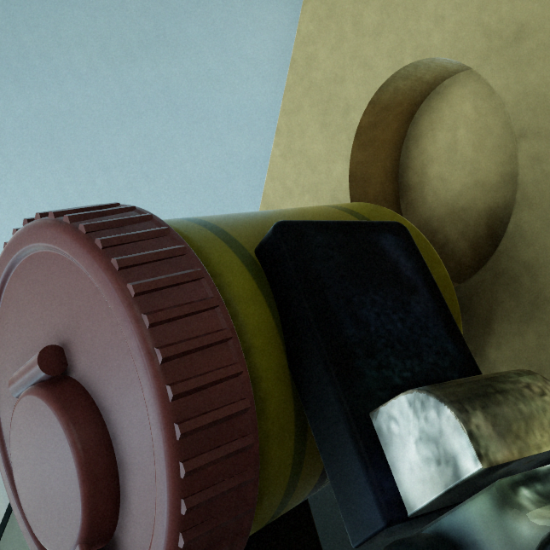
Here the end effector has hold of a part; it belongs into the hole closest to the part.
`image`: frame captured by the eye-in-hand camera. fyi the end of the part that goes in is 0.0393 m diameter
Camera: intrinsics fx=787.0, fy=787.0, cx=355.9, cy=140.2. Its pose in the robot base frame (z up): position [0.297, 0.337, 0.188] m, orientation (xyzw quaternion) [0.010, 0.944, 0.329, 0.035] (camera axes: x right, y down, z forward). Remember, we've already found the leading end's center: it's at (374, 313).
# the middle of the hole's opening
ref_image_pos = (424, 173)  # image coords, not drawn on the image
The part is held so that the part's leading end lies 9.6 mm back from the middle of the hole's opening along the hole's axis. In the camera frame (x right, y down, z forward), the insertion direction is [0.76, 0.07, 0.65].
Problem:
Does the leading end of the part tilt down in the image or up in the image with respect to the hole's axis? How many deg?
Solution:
9 degrees up

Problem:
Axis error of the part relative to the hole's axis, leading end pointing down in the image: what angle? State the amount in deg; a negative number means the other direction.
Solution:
-9

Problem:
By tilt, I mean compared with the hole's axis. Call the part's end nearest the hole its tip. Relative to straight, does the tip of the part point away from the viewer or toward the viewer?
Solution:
away

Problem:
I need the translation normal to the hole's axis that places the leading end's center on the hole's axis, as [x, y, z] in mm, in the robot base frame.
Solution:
[-1.5, -18.1, -15.5]

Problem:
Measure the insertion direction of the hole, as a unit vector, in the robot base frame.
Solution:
[-0.71, 0.49, -0.51]

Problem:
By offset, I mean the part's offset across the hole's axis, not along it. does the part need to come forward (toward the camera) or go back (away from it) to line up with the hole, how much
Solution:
forward, 3.1 mm

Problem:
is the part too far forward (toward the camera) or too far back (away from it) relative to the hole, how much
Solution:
too far back, 3.1 mm

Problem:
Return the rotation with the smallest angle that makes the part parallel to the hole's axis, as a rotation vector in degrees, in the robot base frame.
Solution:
[6, 8, -1]
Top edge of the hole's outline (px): (421, 59)
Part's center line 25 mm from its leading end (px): (257, 353)
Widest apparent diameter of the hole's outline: 234 px
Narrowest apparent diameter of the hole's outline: 169 px
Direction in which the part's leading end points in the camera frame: [0.69, -0.07, 0.72]
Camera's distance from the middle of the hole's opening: 13.9 cm
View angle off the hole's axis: 44 degrees
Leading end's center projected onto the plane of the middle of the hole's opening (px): (414, 309)
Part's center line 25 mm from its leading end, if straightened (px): (247, 325)
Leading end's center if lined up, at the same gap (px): (384, 170)
